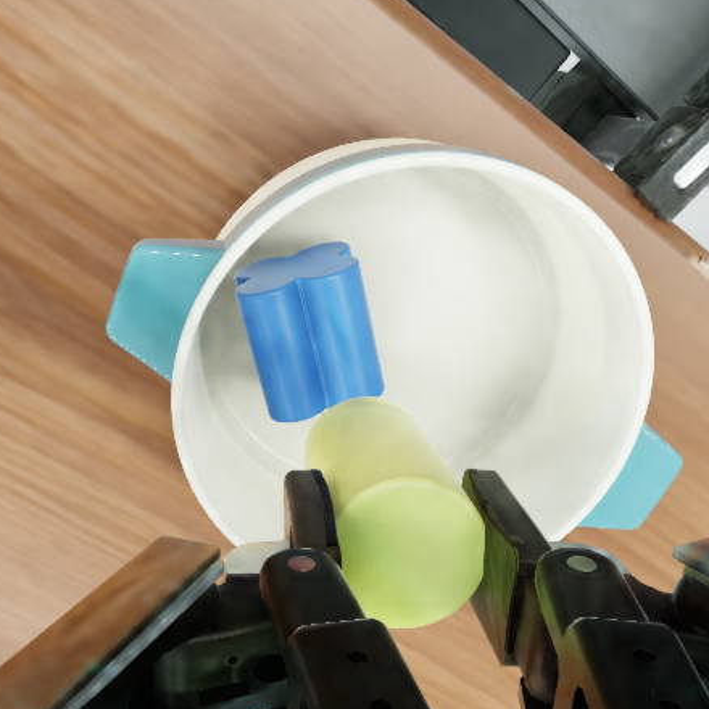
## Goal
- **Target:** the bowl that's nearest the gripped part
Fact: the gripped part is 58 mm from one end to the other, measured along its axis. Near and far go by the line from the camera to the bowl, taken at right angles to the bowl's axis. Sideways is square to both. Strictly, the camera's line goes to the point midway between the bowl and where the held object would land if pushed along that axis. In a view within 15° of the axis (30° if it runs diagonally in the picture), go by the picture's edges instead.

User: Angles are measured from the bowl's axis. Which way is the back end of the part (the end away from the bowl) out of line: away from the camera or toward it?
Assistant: Toward it
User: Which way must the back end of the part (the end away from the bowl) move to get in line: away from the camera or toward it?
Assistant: Away from the camera
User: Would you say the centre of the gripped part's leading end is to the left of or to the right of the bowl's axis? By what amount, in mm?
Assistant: 16 mm left
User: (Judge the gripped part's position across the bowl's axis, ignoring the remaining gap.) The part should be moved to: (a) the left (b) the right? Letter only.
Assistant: b
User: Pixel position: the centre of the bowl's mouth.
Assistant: [412, 407]
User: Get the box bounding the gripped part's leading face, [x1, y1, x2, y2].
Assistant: [302, 395, 425, 512]
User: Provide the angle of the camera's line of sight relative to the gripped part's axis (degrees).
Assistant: 20
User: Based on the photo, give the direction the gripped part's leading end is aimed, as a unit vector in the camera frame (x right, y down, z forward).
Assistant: [0.00, -0.33, 0.94]
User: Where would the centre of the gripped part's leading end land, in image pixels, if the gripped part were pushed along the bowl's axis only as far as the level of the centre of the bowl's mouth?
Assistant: [354, 426]
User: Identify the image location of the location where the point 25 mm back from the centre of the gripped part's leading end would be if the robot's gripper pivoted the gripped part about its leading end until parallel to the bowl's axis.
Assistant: [382, 507]
